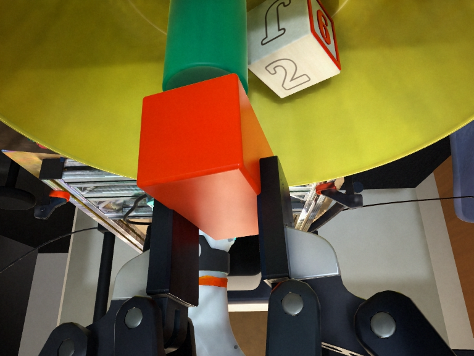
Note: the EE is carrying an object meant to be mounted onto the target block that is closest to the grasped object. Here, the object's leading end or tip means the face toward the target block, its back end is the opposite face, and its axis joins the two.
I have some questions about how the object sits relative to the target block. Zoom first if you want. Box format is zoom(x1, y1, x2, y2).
zoom(110, 0, 390, 280)
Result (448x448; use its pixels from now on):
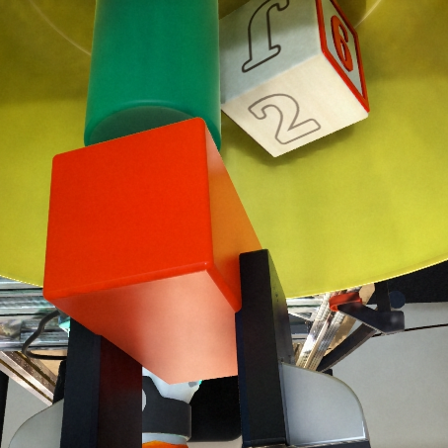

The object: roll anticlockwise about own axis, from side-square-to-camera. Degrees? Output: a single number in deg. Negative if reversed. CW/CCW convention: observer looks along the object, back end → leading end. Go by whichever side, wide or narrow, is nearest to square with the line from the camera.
17.4

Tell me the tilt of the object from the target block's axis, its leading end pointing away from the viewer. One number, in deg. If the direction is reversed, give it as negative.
2.3

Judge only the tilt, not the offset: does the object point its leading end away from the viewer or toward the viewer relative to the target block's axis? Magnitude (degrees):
away, 2.3°

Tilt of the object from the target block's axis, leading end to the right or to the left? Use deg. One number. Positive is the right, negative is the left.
-2.4

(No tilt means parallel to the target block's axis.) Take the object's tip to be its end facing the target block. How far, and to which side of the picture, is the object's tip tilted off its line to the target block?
2.4° to the left

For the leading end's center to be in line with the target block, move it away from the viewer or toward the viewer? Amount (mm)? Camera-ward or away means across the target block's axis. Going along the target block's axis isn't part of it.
toward, 11.7 mm

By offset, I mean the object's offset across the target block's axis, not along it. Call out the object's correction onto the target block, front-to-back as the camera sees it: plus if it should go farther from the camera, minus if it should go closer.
-11.7 mm
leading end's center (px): (179, 214)
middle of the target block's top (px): (152, 150)
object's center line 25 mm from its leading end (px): (184, 320)
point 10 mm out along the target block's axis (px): (152, 191)
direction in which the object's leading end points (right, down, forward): [-0.06, -0.91, 0.42]
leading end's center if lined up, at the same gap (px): (152, 185)
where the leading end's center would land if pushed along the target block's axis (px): (179, 181)
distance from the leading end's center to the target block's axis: 13.0 mm
